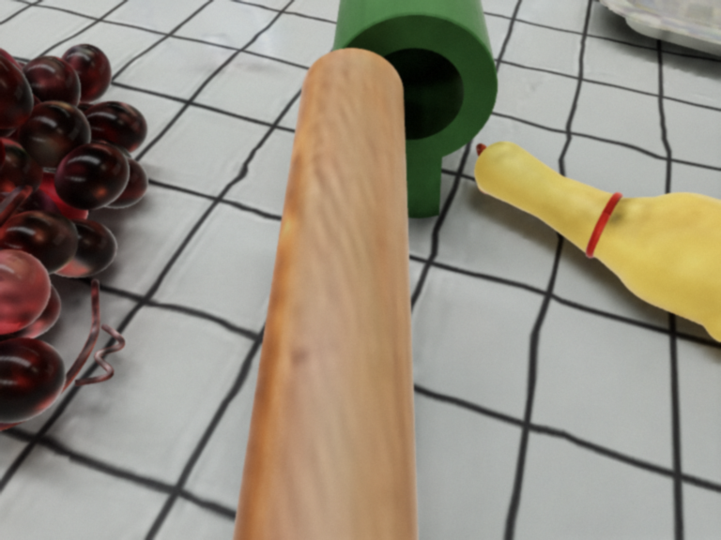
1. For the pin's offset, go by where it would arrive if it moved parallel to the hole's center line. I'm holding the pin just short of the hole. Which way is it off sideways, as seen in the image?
Left.

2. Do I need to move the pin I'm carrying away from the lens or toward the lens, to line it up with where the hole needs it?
I need to move it away from the lens.

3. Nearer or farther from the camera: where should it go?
farther

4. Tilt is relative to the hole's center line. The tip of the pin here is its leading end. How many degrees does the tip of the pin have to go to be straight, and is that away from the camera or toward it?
2°, away from the camera
